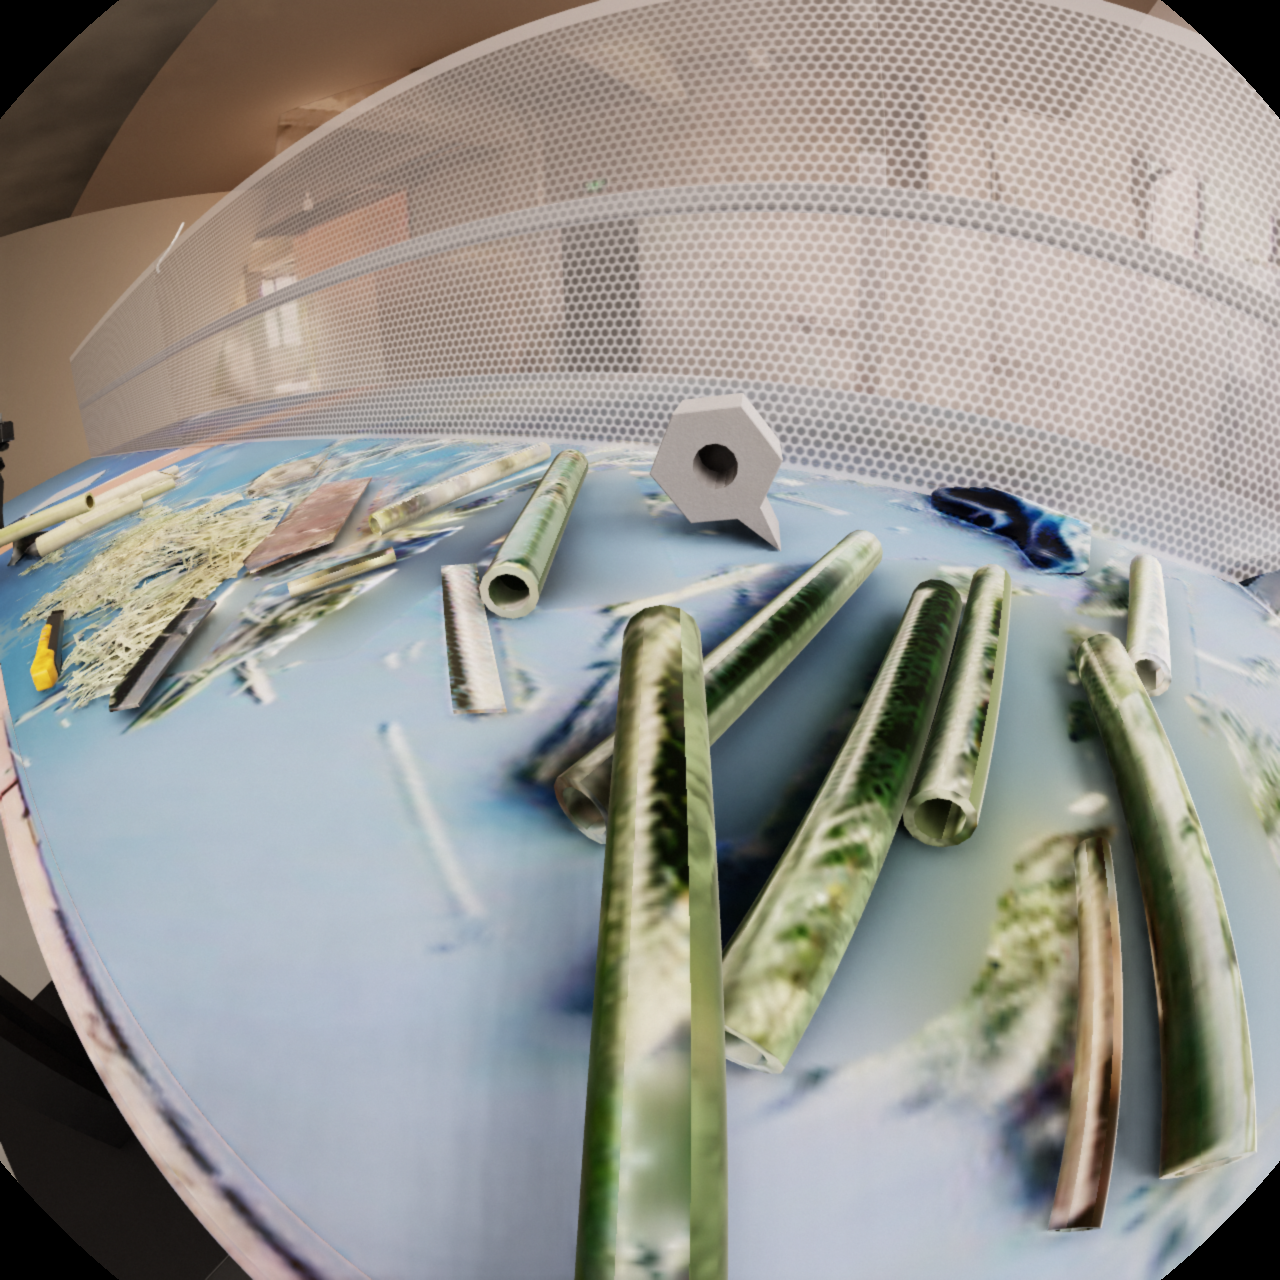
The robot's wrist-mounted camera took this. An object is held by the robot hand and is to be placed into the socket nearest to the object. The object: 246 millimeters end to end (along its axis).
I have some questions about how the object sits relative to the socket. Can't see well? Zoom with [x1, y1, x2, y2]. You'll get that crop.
[300, 390, 910, 1000]
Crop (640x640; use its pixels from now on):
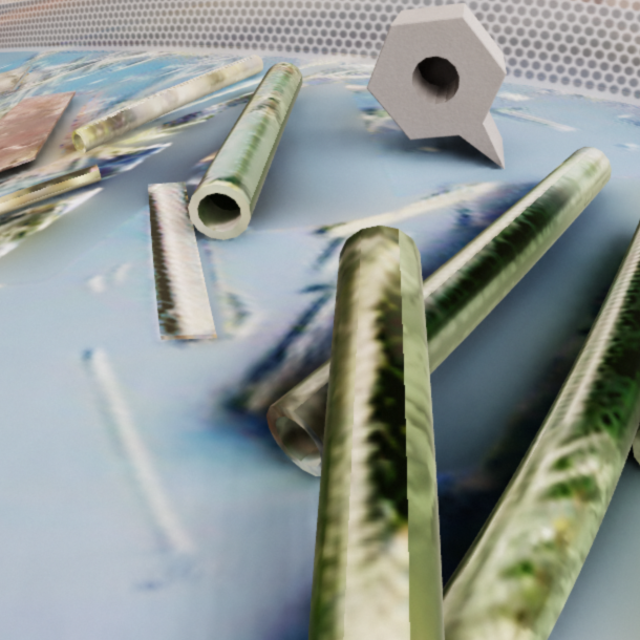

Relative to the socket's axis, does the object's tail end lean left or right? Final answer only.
right

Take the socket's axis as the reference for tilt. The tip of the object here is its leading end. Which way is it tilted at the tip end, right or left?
left

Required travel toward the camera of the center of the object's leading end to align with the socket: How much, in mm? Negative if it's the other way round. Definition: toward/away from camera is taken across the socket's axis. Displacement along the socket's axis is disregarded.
6

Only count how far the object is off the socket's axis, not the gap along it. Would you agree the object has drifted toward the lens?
No

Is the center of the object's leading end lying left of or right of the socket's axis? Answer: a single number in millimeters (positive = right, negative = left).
-3

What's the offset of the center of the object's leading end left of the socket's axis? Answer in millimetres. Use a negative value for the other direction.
3

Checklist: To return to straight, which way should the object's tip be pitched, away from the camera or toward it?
The tip should be pitched 3° away from the camera.

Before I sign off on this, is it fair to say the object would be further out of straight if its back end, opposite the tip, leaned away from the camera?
Yes
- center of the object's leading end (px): [379, 260]
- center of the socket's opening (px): [435, 80]
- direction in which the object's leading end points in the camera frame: [0.03, -0.62, 0.79]
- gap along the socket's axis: 180 mm
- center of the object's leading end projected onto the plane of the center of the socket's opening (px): [427, 88]
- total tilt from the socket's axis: 10°
